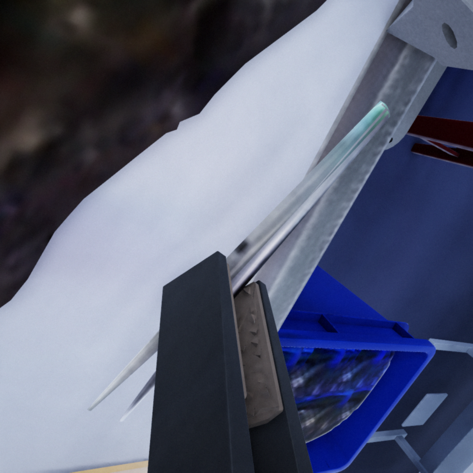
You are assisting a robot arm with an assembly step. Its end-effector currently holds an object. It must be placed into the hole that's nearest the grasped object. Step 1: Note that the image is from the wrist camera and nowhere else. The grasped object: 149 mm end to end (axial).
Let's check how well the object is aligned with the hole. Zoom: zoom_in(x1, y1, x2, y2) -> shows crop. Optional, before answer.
zoom_in(193, 0, 473, 280)
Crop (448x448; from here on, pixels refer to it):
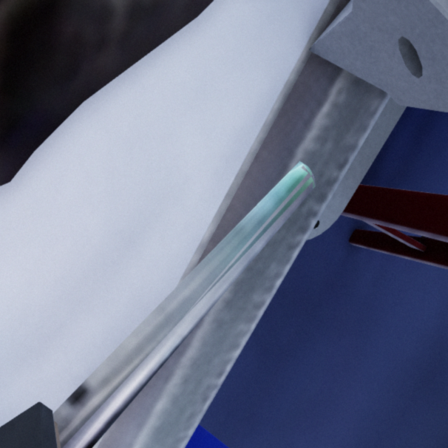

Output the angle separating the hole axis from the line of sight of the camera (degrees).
60

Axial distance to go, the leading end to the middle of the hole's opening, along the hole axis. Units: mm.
31.0 mm

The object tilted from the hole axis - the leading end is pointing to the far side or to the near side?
Far side

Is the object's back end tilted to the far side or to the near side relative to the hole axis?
Near side

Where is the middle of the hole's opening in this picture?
[410, 57]

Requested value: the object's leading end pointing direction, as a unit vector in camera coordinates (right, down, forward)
[0.66, -0.74, -0.11]

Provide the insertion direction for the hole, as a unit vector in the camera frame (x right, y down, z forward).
[0.65, -0.75, -0.14]

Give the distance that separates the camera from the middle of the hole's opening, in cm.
15.5 cm

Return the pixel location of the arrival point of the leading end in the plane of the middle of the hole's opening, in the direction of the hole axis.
[420, 46]

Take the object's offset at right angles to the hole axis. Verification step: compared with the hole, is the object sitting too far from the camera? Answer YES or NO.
NO

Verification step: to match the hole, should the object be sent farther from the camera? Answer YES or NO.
YES

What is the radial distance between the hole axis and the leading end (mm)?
4.8
